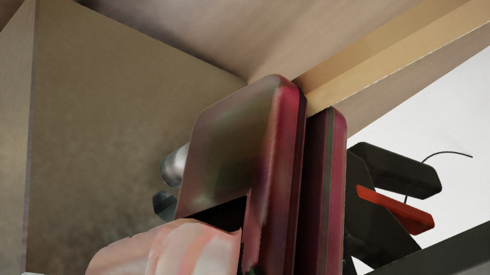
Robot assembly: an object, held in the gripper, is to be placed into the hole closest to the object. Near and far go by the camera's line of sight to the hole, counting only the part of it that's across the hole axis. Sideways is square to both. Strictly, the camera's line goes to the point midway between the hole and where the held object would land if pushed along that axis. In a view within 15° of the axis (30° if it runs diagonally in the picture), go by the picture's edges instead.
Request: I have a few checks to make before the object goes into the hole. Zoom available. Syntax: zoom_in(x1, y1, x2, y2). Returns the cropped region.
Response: zoom_in(60, 90, 220, 250)
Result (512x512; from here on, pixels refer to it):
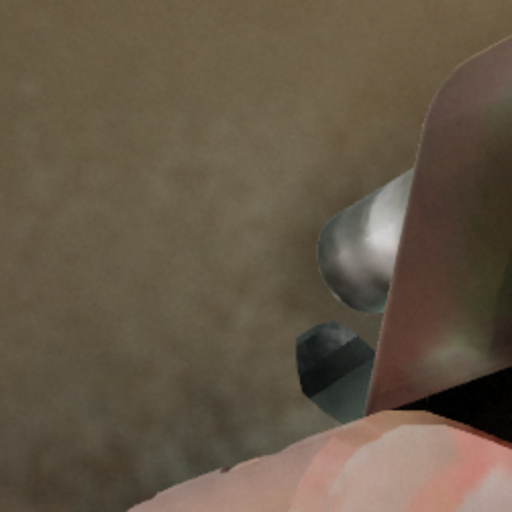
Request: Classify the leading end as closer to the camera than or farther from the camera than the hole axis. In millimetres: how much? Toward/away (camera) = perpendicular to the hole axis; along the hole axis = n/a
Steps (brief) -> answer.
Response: Leading end at [354, 266], hole at [341, 372]
Gap along the axis ≈ 11.2 mm
Pushed straight in, it lands at [252, 338]
Its miss has a component of 54.5 px closer to the camera
Scale that way ≈ 10.84 px/mm
Offset = 54.5 / 10.84 = 5.0 mm
Answer: 5.0 mm closer
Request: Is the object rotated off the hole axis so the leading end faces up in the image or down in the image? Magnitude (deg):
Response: 4 degrees up
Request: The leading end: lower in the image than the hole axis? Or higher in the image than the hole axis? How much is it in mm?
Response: 5.3 mm higher
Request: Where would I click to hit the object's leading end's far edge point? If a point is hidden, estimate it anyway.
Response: [388, 245]
